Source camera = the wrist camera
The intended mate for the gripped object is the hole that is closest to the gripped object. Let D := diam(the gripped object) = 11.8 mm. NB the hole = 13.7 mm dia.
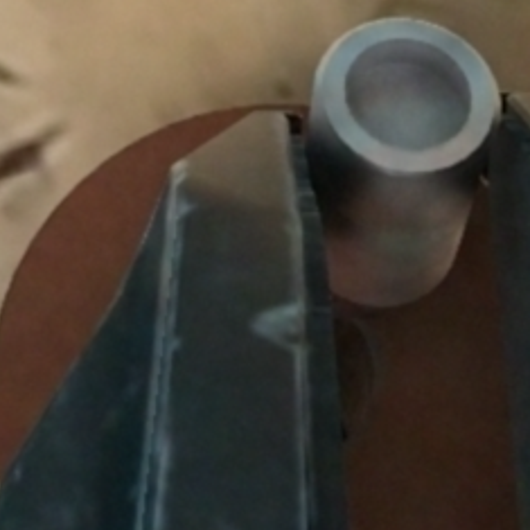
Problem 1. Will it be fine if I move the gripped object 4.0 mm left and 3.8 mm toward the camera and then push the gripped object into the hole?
Yes. It's already straight, so go ahead.

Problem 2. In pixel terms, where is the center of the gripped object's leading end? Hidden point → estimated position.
(354, 315)

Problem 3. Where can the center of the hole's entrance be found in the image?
(291, 370)

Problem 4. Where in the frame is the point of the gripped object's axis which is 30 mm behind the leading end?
(398, 132)

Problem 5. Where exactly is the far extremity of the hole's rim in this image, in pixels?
(309, 292)

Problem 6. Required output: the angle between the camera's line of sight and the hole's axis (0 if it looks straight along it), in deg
20°

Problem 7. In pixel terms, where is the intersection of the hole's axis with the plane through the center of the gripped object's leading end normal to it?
(295, 346)

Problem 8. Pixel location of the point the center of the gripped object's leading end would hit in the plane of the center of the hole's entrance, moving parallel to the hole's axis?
(348, 339)
